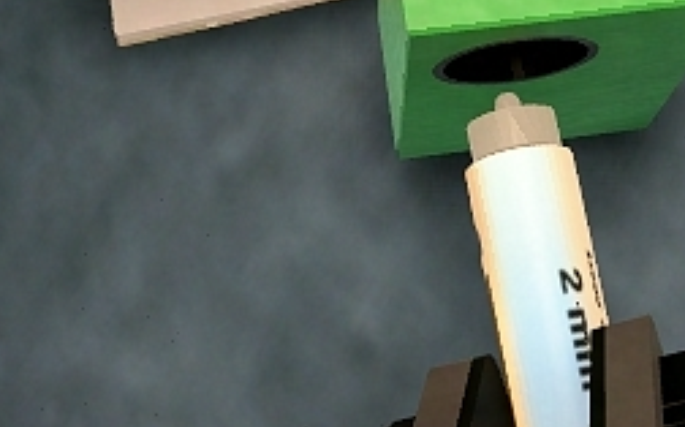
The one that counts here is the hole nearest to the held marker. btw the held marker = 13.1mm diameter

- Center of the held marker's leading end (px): (505, 93)
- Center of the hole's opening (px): (516, 61)
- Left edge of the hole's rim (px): (443, 72)
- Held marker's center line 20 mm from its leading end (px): (536, 249)
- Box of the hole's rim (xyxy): [443, 39, 588, 82]
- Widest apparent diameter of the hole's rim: 147 px
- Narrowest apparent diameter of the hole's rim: 38 px
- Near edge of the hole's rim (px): (513, 41)
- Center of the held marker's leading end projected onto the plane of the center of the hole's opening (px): (501, 64)
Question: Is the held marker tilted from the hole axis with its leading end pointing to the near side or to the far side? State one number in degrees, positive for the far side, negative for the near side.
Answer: 4
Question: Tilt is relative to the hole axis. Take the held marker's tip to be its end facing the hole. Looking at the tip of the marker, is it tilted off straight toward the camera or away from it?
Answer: Away
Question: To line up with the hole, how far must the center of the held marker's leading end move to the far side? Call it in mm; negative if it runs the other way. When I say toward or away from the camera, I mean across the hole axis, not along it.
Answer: -0.3
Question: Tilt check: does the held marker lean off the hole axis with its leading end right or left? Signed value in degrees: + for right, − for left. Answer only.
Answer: -3
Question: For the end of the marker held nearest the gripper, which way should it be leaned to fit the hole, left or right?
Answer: left
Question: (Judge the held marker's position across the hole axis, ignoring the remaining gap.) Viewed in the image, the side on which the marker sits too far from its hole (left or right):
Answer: Left
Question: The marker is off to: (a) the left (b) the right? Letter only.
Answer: a
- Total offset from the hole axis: 1.9 mm
